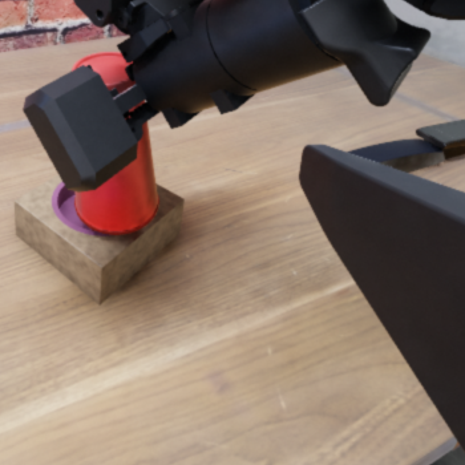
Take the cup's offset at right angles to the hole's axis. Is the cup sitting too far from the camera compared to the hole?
No
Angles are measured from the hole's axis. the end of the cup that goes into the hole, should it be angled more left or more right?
left
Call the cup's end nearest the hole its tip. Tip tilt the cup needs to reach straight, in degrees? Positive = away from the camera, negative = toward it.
-6.1°
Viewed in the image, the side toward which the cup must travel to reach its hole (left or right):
Left
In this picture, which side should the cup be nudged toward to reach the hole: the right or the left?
It should be nudged toward the left.
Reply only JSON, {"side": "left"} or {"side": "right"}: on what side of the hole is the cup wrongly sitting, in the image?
{"side": "right"}
